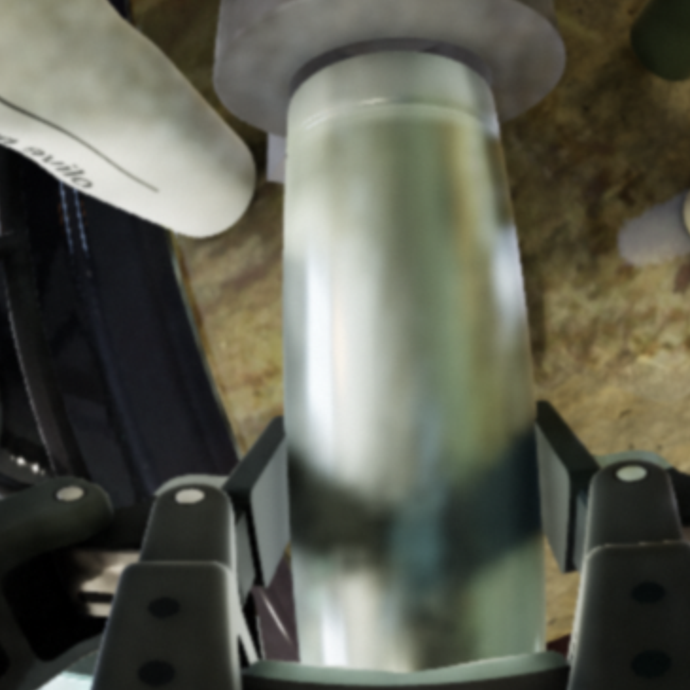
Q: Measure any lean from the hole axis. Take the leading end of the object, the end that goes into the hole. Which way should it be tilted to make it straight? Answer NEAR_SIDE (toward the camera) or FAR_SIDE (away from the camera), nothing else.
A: NEAR_SIDE

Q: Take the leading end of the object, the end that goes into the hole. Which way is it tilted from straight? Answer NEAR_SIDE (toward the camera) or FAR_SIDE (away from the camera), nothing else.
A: FAR_SIDE
